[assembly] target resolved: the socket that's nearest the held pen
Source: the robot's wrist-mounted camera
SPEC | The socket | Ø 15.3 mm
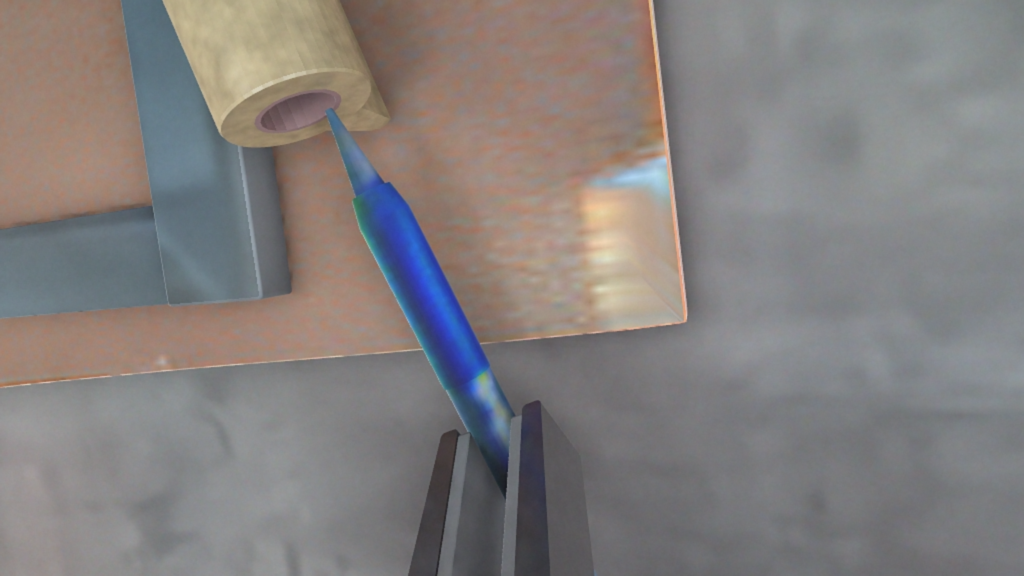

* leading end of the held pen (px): (328, 109)
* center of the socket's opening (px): (299, 112)
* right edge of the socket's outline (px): (335, 99)
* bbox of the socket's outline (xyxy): [261, 92, 335, 130]
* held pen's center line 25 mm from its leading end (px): (385, 219)
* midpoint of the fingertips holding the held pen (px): (510, 446)
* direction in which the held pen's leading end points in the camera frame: [-0.44, -0.89, -0.12]
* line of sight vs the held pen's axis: 76°
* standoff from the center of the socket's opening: 0.9 mm
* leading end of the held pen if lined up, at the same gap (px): (300, 116)
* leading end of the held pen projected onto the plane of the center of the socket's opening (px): (326, 105)
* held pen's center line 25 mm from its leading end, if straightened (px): (376, 221)

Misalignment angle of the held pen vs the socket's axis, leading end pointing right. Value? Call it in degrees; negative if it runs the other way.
-4

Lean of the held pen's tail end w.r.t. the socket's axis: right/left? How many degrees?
4° right

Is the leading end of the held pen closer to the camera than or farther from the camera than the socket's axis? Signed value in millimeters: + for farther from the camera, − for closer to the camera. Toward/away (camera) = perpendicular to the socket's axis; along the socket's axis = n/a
1.6

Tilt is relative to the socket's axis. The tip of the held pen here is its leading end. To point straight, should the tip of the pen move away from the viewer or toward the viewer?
away
